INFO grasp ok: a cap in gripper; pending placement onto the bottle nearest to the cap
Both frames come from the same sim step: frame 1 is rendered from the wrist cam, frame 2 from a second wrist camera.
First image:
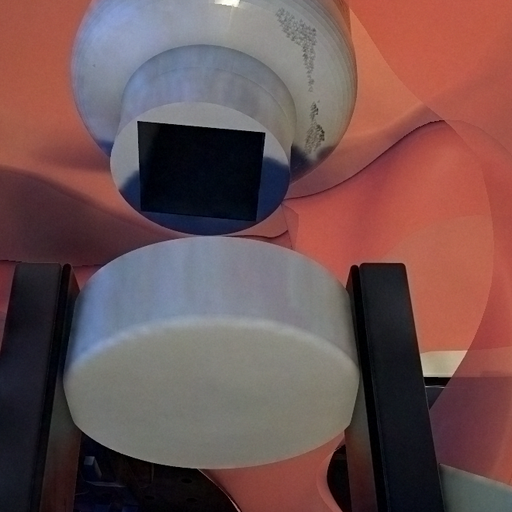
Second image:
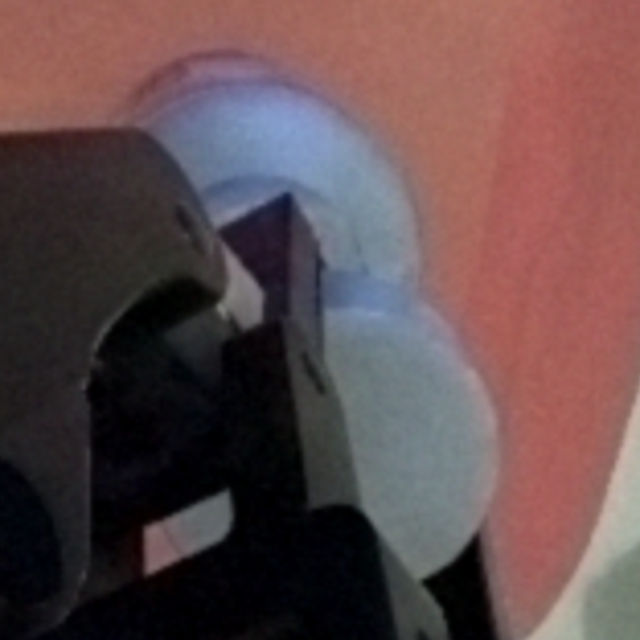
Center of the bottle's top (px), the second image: (266,309)
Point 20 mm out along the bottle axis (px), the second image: (280,355)

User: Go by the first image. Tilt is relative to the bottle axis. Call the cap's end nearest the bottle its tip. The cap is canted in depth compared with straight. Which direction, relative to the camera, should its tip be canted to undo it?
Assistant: Away from the camera

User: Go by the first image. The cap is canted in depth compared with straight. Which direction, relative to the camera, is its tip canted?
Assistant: Toward the camera
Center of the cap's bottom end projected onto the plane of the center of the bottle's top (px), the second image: (285,341)
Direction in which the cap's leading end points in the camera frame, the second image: [-0.09, -0.39, 0.92]
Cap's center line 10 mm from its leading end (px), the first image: (213,390)
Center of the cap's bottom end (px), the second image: (314,423)
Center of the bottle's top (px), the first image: (199,174)
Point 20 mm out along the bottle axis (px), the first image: (184,262)

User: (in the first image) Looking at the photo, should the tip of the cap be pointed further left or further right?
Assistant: It should be pointed further right.

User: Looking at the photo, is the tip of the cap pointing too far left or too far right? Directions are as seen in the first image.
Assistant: It's pointing too far left.

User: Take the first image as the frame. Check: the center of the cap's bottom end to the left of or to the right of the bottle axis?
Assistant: Right

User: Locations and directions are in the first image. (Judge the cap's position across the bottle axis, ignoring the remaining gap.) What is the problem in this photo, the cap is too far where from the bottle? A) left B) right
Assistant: B
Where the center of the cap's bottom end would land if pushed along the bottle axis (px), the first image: (232,176)
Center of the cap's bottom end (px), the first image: (214,326)
